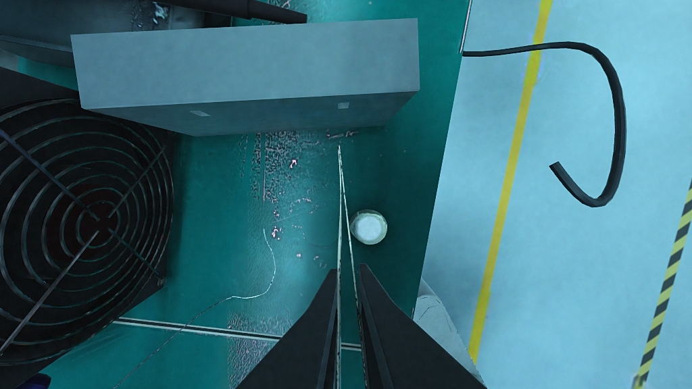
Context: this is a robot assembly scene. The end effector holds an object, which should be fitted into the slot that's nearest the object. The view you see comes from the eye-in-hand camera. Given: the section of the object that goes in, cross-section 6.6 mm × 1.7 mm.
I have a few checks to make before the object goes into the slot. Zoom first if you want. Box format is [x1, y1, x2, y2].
[280, 80, 420, 220]
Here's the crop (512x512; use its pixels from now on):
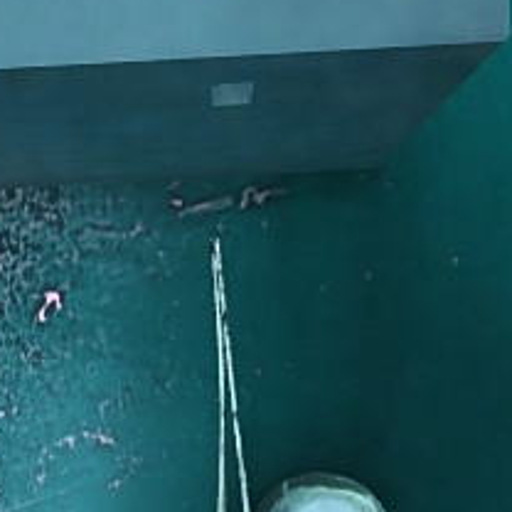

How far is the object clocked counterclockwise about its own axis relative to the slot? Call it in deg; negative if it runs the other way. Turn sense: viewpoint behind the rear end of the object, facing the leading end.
+2

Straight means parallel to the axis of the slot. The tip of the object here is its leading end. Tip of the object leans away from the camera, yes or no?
Yes

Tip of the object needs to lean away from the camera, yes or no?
No

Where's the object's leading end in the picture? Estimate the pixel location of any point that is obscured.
x=215, y=244

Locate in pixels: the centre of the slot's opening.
x=232, y=94

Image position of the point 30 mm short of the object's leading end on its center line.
x=228, y=470

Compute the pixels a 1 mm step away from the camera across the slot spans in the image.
2.0

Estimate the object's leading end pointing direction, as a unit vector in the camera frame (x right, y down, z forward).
[-0.06, -0.98, 0.17]

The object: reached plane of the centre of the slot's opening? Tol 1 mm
no

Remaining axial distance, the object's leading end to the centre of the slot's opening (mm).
19.1 mm

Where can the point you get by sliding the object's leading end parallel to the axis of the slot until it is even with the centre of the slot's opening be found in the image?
x=205, y=95
